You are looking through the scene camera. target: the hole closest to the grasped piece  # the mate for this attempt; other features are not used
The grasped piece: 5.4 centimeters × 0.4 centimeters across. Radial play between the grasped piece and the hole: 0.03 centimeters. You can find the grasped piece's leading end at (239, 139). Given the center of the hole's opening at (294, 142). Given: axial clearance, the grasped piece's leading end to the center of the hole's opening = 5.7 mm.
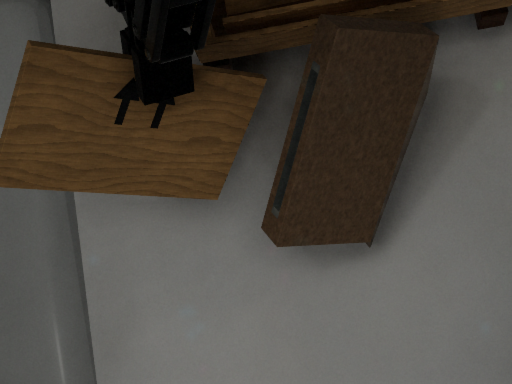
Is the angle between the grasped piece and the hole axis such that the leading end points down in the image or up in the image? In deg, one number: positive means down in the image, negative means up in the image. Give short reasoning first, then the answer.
Leading end at (239, 139)
50 mm back along its center line: (119, 126)
If it were straight, that would be at (114, 137)
The difference has a component of 10.8 px up in the image
At about 2.86 px/mm, that's 10.8 / 2.86 = 3.8 mm
Its tail end leans asin(3.8 / 50) = 4° that way, so its leading end points down in the image
Answer: 4
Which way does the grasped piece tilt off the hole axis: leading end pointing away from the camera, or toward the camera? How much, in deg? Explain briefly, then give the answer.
If it were straight, the grasped piece would be seen about 61° from end-on
It's seen about 58° from end-on
Its tail end leans 61 - 58 = 3° toward the camera, so its leading end points away from the camera
Answer: Away, 3°
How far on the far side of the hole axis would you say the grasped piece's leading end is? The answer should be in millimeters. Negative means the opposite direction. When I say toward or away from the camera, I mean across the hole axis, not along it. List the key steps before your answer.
Leading end at (239, 139), hole at (294, 142)
Gap along the axis ≈ 5.7 mm
Pushed straight in, it lands at (252, 139)
Its miss has a component of 41.8 px away from the camera
Scale that way ≈ 1.38 px/mm
Offset = 41.8 / 1.38 = 30.3 mm
Answer: 30.3
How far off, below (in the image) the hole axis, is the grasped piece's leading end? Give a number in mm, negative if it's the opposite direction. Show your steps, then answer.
Leading end at (239, 139), hole at (294, 142)
Gap along the axis ≈ 5.7 mm
Pushed straight in, it lands at (252, 139)
Its miss has a component of 2.7 px up in the image
Scale that way ≈ 2.73 px/mm
Offset = 2.7 / 2.73 = 1.0 mm
Answer: -1.0
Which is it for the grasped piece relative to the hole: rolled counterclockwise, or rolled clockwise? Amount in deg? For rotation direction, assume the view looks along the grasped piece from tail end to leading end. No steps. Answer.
Clockwise, 5°
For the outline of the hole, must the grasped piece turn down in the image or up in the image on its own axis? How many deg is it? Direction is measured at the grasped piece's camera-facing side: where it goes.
Up, 5°
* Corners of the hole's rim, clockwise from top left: (311, 68), (318, 73), (279, 212), (273, 205)
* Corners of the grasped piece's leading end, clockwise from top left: (262, 74), (267, 79), (218, 199), (213, 193)
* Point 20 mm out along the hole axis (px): (245, 141)
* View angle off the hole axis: 58°
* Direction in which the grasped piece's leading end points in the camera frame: [0.83, 0.05, 0.55]
